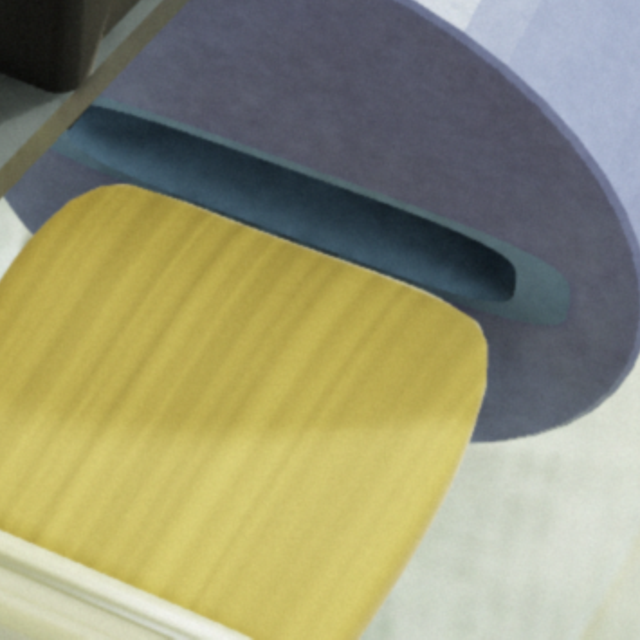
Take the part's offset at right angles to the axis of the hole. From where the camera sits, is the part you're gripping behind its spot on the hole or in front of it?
Behind
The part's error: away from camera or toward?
Away from the camera.
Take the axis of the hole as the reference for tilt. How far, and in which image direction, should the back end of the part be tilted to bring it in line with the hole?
3° to the right
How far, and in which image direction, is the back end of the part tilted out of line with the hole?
3° to the left
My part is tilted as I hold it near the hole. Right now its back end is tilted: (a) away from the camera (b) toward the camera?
b
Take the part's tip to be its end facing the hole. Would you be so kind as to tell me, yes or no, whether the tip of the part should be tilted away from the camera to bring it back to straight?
No
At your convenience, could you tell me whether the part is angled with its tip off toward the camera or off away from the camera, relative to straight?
Away
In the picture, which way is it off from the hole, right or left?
right
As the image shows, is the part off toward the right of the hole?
Yes
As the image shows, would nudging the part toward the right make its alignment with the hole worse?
Yes
